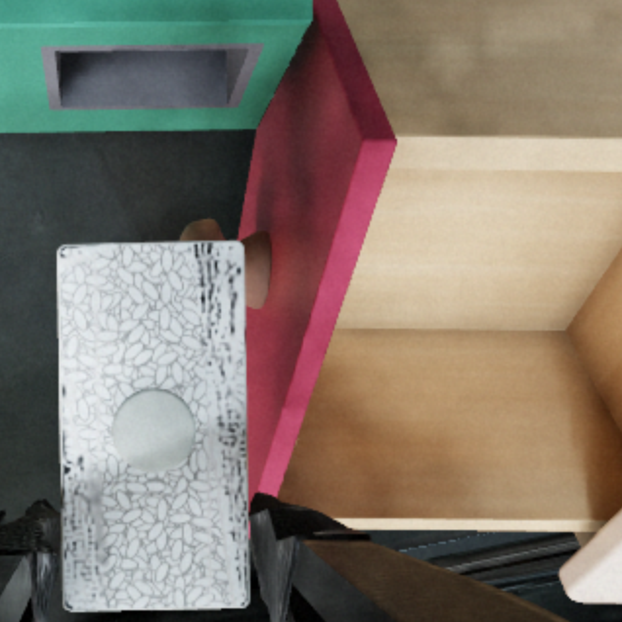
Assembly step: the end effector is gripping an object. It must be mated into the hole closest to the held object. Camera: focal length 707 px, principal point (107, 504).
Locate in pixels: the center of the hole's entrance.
(148, 79)
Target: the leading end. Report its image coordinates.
(148, 255)
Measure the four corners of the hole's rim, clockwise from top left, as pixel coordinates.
(54, 50), (249, 48), (227, 104), (60, 106)
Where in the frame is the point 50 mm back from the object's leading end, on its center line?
(152, 504)
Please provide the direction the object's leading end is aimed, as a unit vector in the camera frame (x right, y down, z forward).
[-0.02, -1.00, -0.10]
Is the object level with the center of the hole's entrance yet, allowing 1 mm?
No
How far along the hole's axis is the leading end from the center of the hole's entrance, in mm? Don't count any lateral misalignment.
35 mm
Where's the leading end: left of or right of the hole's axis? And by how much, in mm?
0 mm
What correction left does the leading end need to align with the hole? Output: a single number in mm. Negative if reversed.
0
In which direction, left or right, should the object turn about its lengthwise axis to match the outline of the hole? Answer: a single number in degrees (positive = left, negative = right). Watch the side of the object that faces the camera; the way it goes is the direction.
-1
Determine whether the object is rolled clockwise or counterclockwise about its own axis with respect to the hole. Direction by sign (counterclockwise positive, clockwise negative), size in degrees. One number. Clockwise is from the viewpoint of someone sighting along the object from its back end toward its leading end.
1
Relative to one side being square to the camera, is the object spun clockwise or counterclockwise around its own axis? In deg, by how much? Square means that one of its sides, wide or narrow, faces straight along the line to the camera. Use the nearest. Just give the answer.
Clockwise, 3 deg
